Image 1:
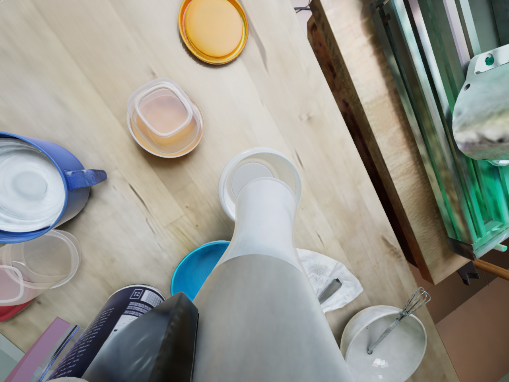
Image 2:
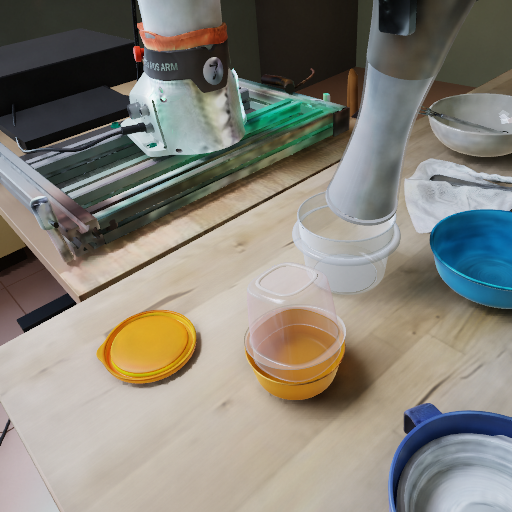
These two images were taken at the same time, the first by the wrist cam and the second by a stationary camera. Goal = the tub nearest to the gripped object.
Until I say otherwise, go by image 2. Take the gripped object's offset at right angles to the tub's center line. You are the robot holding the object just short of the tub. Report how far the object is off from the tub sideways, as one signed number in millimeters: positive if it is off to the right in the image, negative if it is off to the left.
+12.5 mm
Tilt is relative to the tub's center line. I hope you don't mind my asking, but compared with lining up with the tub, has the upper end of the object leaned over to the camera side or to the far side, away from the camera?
Camera side
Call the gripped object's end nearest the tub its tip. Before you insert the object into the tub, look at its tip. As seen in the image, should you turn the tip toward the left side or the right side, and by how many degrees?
The right side, 10 degrees
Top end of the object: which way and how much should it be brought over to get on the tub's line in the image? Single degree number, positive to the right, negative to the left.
-10°
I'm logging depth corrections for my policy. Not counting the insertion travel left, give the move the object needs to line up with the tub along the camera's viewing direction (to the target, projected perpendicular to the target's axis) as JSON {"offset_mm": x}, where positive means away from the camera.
{"offset_mm": -4.0}
